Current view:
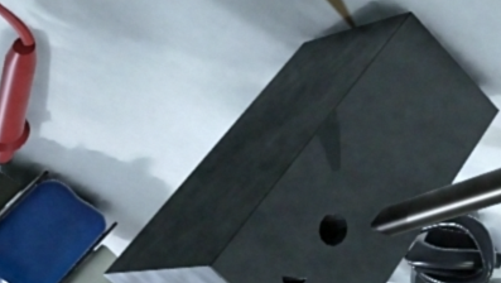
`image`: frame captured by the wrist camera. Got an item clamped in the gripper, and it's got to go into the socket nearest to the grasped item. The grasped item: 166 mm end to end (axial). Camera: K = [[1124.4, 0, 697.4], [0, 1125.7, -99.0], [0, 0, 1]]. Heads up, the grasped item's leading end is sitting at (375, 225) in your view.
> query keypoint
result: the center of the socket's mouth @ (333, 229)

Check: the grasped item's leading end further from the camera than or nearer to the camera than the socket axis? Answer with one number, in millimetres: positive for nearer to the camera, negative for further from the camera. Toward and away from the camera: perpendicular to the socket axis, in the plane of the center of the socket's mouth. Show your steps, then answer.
Leading end at (375, 225), socket at (333, 229)
Gap along the axis ≈ 11.0 mm
Pushed straight in, it lands at (343, 228)
Its miss has a component of 10.3 px further from the camera
Scale that way ≈ 4.35 px/mm
Offset = 10.3 / 4.35 = 2.4 mm
So: -2.4

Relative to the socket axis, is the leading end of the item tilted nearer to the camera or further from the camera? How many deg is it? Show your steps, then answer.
If it were straight, the item would be seen about 34° from end-on
It's seen about 26° from end-on
Its rear end leans 34 - 26 = 8° nearer to the camera, so its leading end points further from the camera
So: further, 8°

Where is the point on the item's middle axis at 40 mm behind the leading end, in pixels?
(477, 192)

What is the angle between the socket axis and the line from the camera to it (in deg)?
32°

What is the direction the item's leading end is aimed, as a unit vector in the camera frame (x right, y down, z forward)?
[-0.64, 0.34, 0.69]

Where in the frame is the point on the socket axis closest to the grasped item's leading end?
(364, 226)

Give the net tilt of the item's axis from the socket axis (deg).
10°
